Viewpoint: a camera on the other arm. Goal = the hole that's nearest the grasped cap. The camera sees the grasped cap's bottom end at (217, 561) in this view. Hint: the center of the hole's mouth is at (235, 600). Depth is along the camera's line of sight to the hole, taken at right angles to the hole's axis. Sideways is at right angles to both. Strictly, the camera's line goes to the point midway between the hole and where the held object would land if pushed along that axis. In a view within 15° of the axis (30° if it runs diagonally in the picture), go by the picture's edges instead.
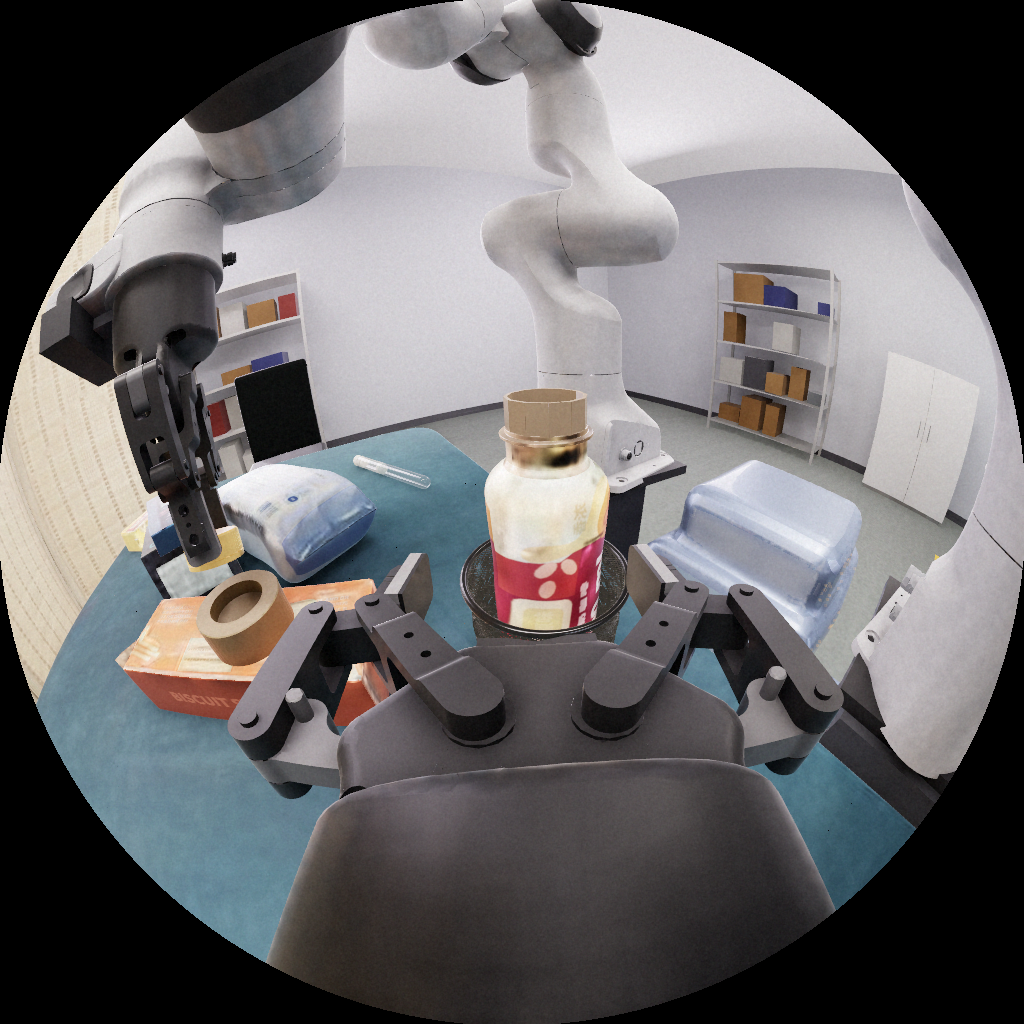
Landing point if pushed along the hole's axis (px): (235, 596)

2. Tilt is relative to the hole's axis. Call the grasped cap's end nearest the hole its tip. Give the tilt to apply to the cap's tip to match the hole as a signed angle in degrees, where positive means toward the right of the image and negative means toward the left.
+10.3°

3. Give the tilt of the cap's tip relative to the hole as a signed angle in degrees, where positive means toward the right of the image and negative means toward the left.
-10.3°
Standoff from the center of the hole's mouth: 27.9 mm

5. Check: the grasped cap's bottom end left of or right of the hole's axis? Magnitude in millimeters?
Right, 1.8 mm

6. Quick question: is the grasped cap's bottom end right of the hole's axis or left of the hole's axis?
Right

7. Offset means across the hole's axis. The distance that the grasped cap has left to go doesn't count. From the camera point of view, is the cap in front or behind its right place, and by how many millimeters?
Behind, 4.7 mm

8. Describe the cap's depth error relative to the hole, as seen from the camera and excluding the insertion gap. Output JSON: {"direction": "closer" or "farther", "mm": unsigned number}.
{"direction": "farther", "mm": 4.7}
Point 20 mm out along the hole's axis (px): (221, 575)

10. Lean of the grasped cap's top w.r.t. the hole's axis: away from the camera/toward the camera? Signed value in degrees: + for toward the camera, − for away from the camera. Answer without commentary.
-13.4
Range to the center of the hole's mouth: 25.1 cm
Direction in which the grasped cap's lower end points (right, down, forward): [0.14, 0.96, 0.22]
